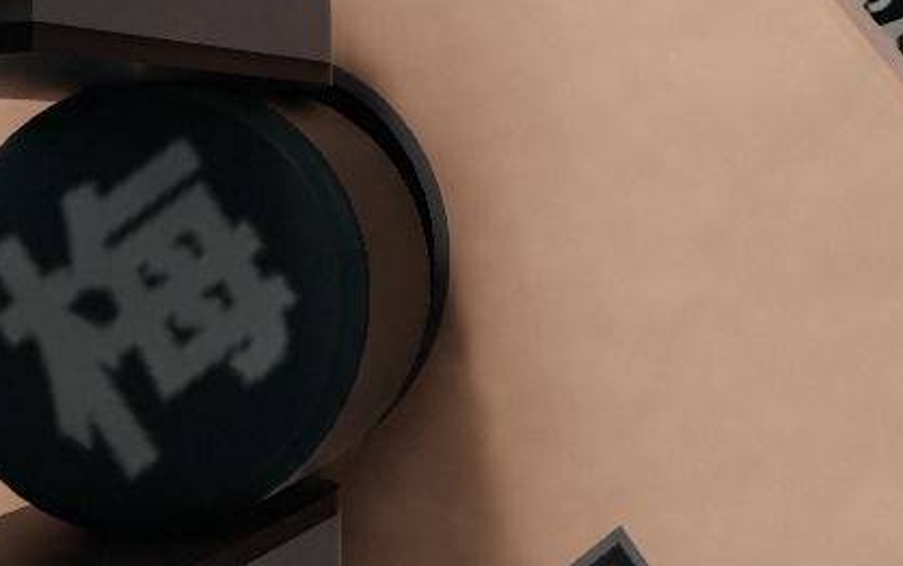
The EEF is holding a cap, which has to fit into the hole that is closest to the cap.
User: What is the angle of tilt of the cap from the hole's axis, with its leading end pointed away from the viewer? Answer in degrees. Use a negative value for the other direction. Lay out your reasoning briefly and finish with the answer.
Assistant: If it were straight, the cap would be seen about 30° from end-on
It's seen about 24° from end-on
Its back end leans 30 - 24 = 6° toward the viewer, so its leading end points away from the viewer
Answer: 6
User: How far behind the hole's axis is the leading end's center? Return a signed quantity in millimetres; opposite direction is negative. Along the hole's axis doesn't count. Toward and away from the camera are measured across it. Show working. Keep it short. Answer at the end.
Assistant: Leading end at (236, 284), hole at (252, 258)
Gap along the axis ≈ 5.4 mm
Pushed straight in, it lands at (272, 276)
Its miss has a component of 17.3 px toward the viewer
Scale that way ≈ 11.79 px/mm
Offset = 17.3 / 11.79 = 1.5 mm
Answer: -1.5
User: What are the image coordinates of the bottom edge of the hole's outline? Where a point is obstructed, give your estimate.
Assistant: (284, 453)
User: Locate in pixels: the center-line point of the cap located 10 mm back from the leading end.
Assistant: (174, 297)
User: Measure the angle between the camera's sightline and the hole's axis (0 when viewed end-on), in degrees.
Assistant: 30°
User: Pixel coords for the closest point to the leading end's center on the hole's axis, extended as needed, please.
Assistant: (215, 265)
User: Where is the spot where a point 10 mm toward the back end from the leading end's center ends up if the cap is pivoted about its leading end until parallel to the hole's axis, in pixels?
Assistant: (159, 302)
